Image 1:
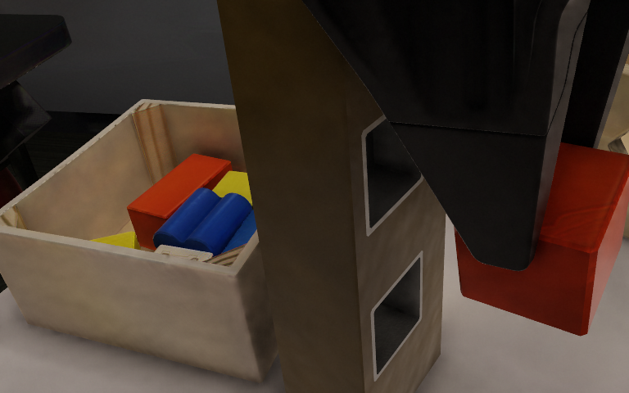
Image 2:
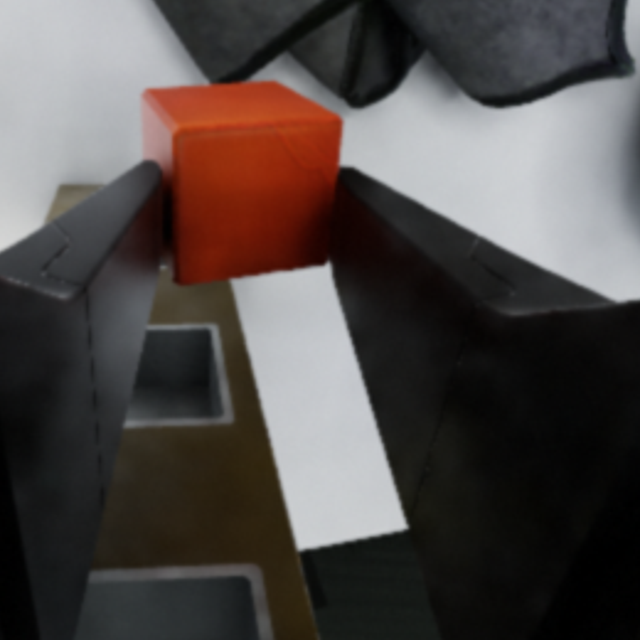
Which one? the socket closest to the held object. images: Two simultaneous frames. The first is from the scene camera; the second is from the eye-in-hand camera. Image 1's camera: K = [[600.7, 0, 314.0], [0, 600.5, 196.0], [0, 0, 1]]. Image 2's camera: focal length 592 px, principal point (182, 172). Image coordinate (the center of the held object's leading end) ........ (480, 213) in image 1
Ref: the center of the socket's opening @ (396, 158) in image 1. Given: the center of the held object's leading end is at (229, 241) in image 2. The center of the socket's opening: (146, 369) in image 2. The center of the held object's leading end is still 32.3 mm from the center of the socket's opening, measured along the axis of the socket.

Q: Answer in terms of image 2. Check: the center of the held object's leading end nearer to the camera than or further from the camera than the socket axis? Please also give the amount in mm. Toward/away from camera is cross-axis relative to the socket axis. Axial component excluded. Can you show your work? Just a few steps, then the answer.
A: Image 2: leading end at (229, 241), socket at (146, 369)
Image 1: leading end at (480, 213), socket at (396, 158)
Let g be the gap along the axis, d the offset away from image 2's camera, and s the offset to the right in image 2
s ≈ 17.4 mm
In image 2 it looks 23.7 mm out along the axis: 0.78 g + 0.62 d - 0.05 s = 23.7
In image 1 it looks 7.6 mm across the axis (down is positive): 0.86 d + 0.51 s = 7.6
Solving: g = 32.7 mm, d = -1.5 mm
So: 1.5 mm nearer
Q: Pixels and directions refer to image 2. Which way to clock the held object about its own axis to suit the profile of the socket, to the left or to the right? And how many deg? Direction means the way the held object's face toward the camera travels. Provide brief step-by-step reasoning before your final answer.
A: Across its leading end, its midline runs from (157, 250) to (298, 232)
Matched to the socket, that would run from (155, 243) to (303, 239)
So it's rolled about 12° to the right
So: 12° left
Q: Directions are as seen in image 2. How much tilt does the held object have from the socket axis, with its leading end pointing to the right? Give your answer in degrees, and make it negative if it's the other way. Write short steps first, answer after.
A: Leading end at (229, 241)
20 mm back along its center line: (232, 146)
If it were straight, that would be at (233, 145)
The difference has a component of 0.6 px to the left
At about 5.33 px/mm, that's 0.6 / 5.33 = 0.1 mm
Its back end leans asin(0.1 / 20) = 0° that way
So: 0
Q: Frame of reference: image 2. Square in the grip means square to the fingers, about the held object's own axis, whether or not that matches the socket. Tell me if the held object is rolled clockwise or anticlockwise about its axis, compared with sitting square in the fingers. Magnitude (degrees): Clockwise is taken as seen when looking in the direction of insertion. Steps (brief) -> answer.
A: Across its leading end, its midline runs from (157, 250) to (298, 232)
Square in the fingers, that would run from (155, 240) to (304, 242)
So it's rolled about 17° anticlockwise
So: 17° anticlockwise
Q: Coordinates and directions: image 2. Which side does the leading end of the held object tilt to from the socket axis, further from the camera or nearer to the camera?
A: Further
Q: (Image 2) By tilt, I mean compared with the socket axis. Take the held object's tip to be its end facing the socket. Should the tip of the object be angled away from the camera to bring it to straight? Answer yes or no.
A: no
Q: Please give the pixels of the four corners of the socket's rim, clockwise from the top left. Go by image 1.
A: (365, 135), (422, 89), (421, 177), (369, 229)
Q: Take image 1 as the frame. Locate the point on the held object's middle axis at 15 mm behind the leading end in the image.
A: (544, 230)
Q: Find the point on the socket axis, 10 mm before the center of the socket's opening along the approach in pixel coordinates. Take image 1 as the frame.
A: (428, 166)
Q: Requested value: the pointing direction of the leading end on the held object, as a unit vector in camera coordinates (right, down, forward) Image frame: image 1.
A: [-0.81, -0.23, 0.54]
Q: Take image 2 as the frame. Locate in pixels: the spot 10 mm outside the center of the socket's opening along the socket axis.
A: (145, 331)
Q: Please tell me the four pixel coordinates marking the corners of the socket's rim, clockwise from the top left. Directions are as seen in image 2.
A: (82, 331), (210, 328), (224, 417), (65, 422)
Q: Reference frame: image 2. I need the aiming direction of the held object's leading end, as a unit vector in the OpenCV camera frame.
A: [0.00, 0.93, 0.37]
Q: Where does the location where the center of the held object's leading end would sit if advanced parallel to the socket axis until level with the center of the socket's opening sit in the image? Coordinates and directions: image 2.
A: (225, 374)
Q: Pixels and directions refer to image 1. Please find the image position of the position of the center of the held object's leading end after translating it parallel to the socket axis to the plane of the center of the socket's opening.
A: (364, 180)
